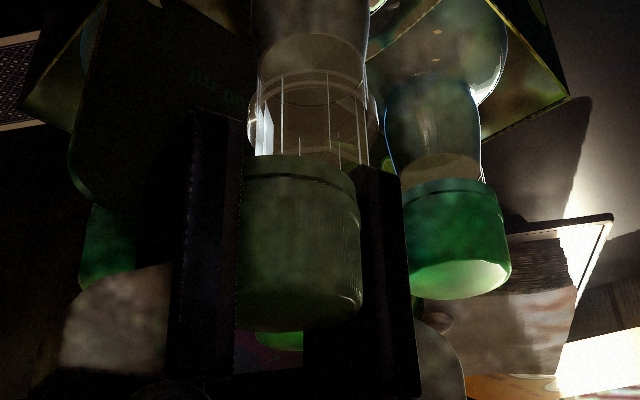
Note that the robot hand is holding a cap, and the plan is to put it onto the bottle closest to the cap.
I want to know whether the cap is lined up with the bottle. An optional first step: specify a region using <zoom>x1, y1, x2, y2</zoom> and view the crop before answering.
<zoom>100, 0, 430, 330</zoom>
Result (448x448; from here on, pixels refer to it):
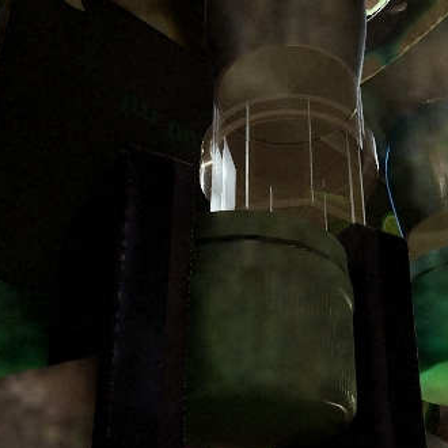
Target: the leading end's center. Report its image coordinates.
(243, 262)
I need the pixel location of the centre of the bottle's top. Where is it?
(290, 245)
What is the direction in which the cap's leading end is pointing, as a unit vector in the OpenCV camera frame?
[-0.03, -0.89, 0.46]
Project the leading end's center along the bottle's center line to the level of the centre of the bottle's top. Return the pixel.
(243, 229)
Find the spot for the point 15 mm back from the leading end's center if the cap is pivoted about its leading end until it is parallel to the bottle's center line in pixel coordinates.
(242, 377)
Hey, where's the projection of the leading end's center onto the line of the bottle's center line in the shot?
(291, 277)
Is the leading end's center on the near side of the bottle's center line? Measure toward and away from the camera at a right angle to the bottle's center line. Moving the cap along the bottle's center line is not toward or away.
yes
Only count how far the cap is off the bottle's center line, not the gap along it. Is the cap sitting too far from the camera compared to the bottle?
No
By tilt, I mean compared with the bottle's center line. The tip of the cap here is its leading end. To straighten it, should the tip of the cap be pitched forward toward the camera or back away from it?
The tip should be pitched back away from the camera.
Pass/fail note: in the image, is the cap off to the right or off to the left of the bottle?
Off to the left
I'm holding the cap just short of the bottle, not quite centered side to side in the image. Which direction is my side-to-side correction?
Rightward.
